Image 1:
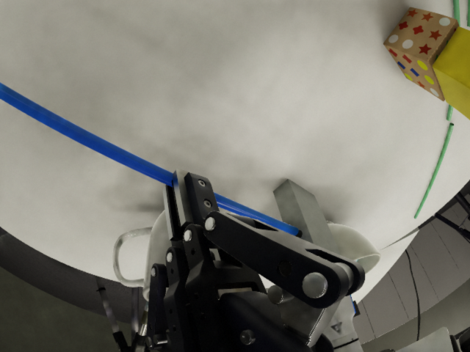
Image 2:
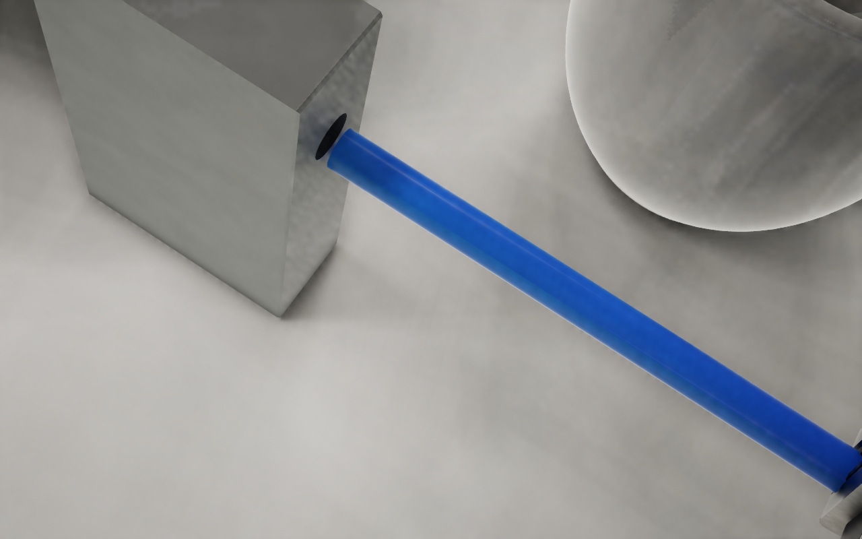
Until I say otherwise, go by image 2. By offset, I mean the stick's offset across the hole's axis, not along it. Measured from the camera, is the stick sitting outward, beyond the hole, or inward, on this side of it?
Outward

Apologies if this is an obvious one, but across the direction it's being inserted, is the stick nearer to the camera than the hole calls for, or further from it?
further

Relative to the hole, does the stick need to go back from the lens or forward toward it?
Forward toward the lens, 3.8 mm.

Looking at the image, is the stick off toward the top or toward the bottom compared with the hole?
It's off toward the bottom of the image.

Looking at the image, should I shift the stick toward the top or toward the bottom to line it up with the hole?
Shift it toward the top of the image.

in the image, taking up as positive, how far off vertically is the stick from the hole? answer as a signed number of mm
-0.9 mm
